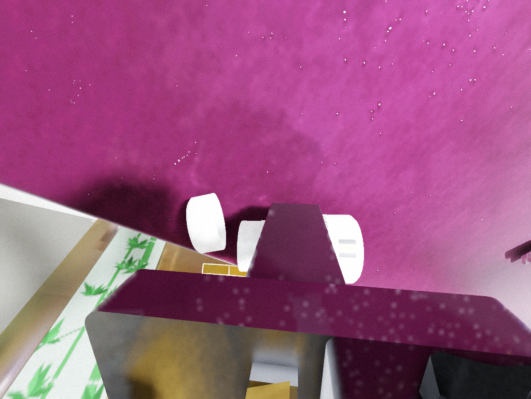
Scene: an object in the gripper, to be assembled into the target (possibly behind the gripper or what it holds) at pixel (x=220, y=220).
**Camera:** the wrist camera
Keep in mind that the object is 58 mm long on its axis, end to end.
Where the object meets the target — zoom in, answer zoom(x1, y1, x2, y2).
zoom(150, 100, 390, 340)
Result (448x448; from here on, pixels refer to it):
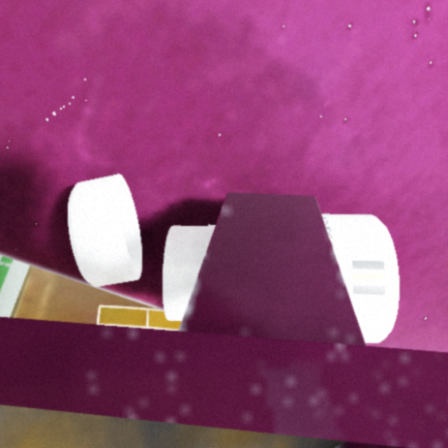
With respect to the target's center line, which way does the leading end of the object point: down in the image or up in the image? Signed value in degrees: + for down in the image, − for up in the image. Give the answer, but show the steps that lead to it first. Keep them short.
Leading end at x=170, y=272
50 mm back along its center line: x=350, y=276
If it were straight, that would be at x=343, y=238
The difference has a component of 37.7 px down in the image
At about 3.64 px/mm, that's 37.7 / 3.64 = 10.4 mm
Its rear end leans asin(10.4 / 50) = 12° that way, so its leading end points up in the image
Answer: -12
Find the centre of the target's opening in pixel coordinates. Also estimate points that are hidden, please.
x=131, y=226
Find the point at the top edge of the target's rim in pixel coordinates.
x=123, y=181
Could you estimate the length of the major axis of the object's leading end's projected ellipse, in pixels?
95 px
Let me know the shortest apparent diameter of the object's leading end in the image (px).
14 px
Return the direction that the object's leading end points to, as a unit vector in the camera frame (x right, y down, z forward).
[-1.00, -0.01, 0.05]
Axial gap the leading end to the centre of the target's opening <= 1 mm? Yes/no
No
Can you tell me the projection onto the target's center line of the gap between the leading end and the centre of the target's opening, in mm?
9.3 mm
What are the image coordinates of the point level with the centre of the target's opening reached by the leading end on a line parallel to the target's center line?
x=137, y=278
